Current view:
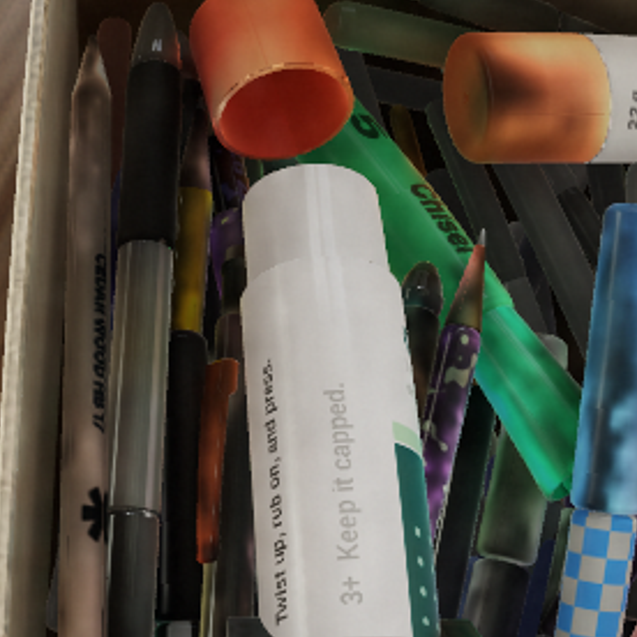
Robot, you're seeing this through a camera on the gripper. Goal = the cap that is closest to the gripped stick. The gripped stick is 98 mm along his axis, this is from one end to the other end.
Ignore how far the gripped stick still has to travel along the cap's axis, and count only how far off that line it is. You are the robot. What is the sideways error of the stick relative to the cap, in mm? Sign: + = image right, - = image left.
-1 mm
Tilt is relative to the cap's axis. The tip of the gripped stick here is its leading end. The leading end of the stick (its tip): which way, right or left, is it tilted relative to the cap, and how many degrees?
Right, 9°
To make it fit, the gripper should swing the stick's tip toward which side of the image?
Left
